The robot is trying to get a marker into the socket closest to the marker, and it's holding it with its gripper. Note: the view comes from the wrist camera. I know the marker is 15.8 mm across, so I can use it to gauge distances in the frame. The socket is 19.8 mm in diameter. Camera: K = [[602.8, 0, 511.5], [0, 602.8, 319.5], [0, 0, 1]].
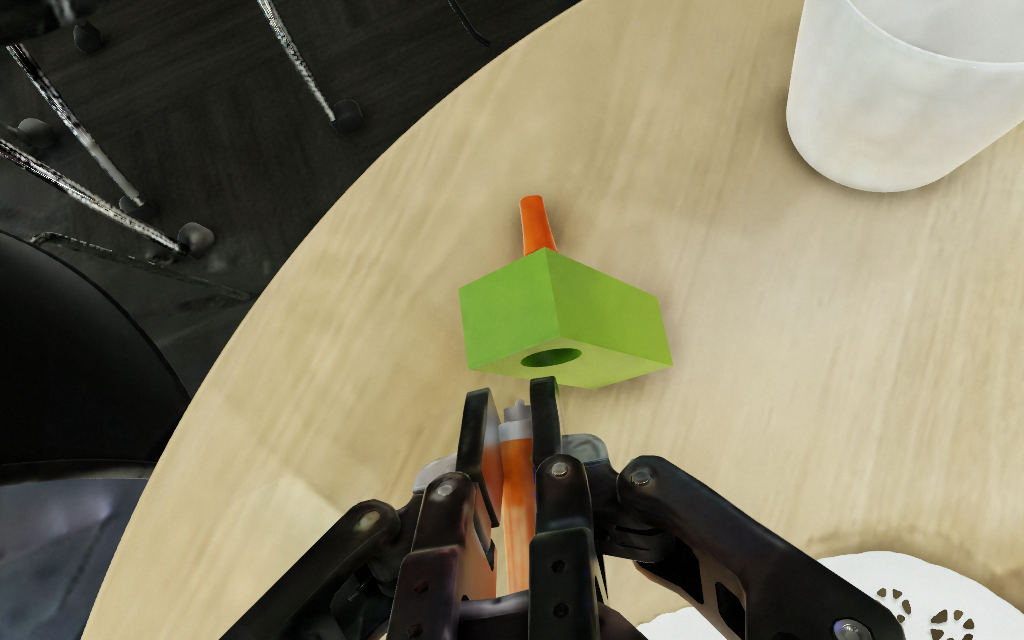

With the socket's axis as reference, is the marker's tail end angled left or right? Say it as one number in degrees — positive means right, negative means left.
-4

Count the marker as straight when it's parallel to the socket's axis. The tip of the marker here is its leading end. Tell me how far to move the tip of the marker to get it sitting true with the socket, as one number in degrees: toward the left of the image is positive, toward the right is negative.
4°

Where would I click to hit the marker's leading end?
(519, 398)

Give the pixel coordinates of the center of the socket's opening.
(551, 358)

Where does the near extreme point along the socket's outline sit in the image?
(550, 349)

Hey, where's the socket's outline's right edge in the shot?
(582, 353)

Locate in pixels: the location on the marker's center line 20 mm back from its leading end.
(525, 463)

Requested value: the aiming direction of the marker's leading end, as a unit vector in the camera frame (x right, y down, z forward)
[-0.08, -0.94, 0.32]

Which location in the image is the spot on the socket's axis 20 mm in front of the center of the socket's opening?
(561, 420)

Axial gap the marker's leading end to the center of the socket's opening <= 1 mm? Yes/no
No

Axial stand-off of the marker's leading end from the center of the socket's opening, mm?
11.1 mm

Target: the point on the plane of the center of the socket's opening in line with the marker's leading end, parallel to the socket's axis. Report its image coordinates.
(514, 364)

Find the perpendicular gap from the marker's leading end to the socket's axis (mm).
11.8
